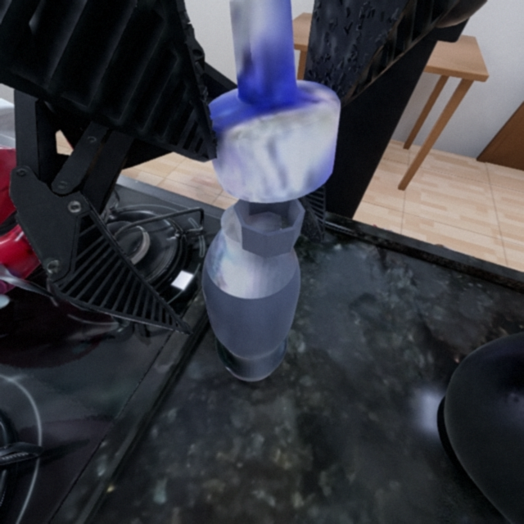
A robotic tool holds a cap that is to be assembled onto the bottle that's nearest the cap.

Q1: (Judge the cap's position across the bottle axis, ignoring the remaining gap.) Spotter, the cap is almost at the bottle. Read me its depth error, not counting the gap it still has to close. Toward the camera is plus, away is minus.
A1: +7 mm
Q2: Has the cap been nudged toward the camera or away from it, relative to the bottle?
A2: Toward it
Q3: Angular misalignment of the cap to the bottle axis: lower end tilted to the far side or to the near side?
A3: near side
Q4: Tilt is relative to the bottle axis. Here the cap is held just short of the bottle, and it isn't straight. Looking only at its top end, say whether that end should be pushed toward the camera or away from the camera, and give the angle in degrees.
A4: Toward the camera, 4°
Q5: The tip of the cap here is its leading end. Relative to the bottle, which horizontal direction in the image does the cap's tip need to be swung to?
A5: Left
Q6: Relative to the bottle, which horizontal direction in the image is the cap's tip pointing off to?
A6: Right
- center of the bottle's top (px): (269, 208)
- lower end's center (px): (273, 167)
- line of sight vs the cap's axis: 60°
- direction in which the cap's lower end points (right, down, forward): [0.11, 0.62, 0.77]
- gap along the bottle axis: 20 mm
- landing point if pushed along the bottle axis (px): (269, 222)
